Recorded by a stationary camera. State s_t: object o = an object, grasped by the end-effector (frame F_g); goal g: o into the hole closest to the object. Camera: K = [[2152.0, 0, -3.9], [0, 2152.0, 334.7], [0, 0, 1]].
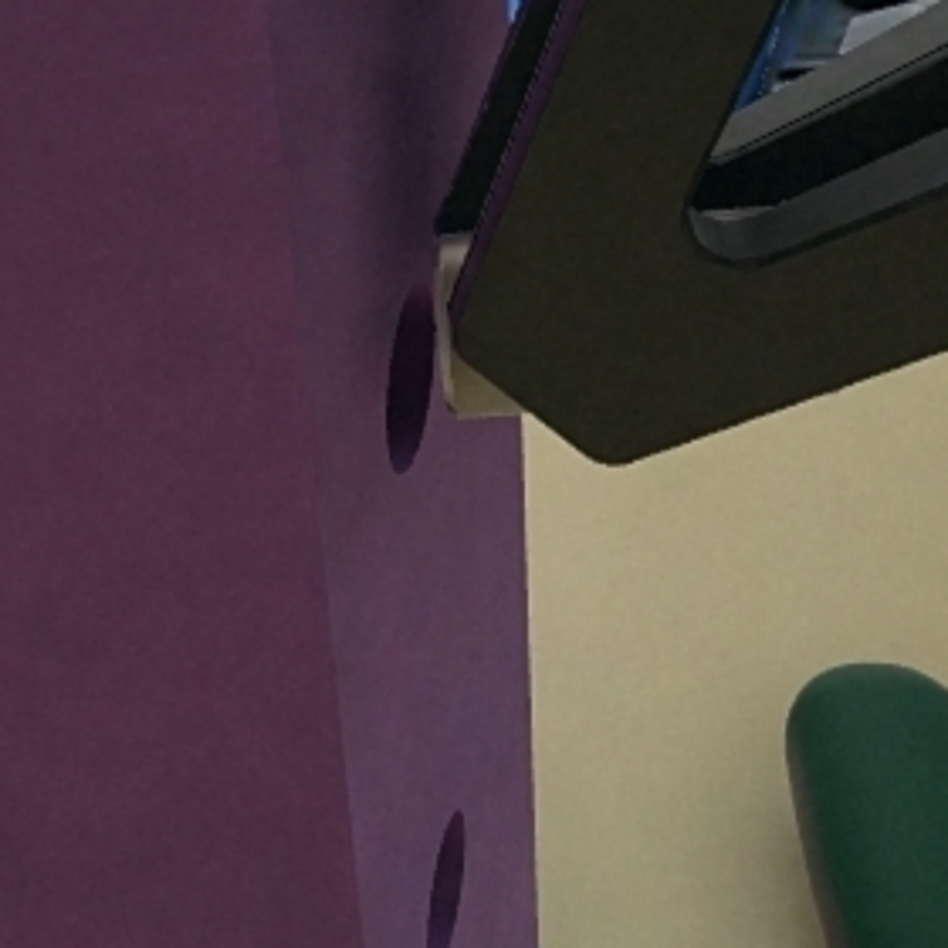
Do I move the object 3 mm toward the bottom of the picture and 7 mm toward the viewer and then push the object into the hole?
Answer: No. That move goes the wrong way. Tilt the object's tail end 10° toward the bottom of the picture and 10° toward the viewer, pivoting on its leading end. Shift the object 3 mm toward the bottom of the picture and 7 mm away from the viewer. Then push it straight in.
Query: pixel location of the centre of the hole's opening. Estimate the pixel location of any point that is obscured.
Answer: [411, 377]
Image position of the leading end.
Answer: [441, 327]
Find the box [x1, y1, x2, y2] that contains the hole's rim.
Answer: [386, 280, 435, 475]
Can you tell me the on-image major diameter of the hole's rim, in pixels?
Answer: 197 px
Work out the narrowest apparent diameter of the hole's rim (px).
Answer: 44 px
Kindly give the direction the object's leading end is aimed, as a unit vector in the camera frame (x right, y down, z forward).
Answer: [-0.97, 0.08, 0.24]
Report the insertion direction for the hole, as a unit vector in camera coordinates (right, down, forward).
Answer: [-0.91, -0.10, 0.40]
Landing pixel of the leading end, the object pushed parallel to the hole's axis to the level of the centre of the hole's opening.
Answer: [393, 322]
